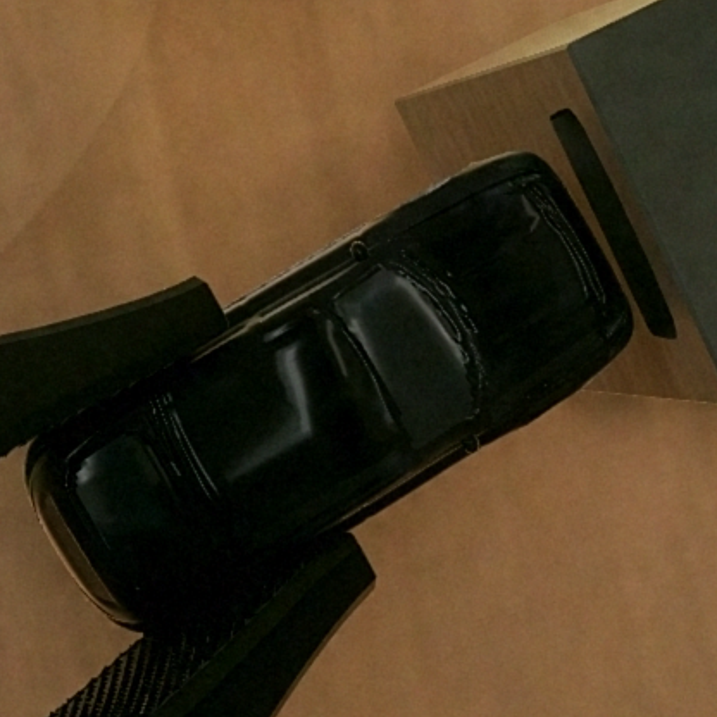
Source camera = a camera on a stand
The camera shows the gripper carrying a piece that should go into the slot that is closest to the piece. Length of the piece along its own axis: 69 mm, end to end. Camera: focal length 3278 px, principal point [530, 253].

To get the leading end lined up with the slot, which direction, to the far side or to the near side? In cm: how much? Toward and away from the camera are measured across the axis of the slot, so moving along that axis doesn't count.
far side, 0.04 cm

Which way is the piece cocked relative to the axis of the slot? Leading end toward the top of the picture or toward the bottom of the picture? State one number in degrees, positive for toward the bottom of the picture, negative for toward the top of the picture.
-4

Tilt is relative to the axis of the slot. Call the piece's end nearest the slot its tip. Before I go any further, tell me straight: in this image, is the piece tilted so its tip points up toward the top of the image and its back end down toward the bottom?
Yes

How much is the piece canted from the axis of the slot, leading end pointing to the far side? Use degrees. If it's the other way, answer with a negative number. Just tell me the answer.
-7

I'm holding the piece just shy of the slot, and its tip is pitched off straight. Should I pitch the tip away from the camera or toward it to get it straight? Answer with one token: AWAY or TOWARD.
AWAY
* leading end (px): [593, 234]
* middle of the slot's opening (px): [615, 224]
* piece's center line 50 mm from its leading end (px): [205, 464]
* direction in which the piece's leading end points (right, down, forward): [0.86, -0.51, 0.10]
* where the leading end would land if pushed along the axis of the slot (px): [615, 223]
